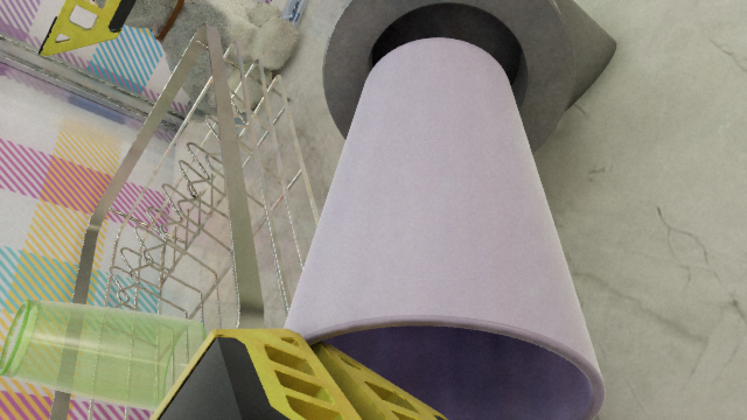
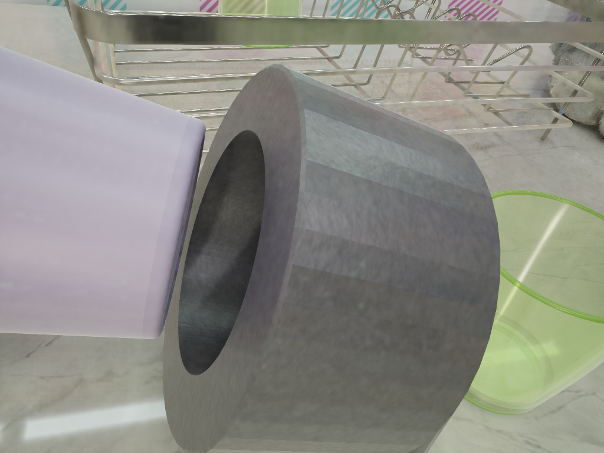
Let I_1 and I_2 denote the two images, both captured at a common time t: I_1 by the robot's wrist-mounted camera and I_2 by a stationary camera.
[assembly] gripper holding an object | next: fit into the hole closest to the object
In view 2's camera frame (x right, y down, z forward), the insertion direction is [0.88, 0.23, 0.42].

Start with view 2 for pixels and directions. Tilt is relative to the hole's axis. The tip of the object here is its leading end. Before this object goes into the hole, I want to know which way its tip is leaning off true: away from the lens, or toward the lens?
Toward the lens
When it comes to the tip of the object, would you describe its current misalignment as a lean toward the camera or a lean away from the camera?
Toward
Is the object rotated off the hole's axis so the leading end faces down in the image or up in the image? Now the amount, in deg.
up, 1 degree
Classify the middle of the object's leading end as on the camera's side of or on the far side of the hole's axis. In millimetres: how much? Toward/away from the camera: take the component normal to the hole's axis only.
far side, 2.9 mm
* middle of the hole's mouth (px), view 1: [444, 85]
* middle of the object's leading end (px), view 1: [435, 100]
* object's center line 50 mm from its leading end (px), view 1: [434, 188]
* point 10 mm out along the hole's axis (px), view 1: [444, 95]
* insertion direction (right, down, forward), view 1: [0.11, -0.59, 0.80]
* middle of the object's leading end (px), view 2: [184, 229]
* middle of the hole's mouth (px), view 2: [214, 248]
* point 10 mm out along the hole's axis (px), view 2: [179, 240]
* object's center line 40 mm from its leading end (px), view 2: [30, 198]
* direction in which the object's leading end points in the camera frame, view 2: [0.96, 0.20, 0.21]
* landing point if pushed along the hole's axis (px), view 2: [214, 236]
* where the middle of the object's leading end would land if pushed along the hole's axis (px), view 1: [436, 91]
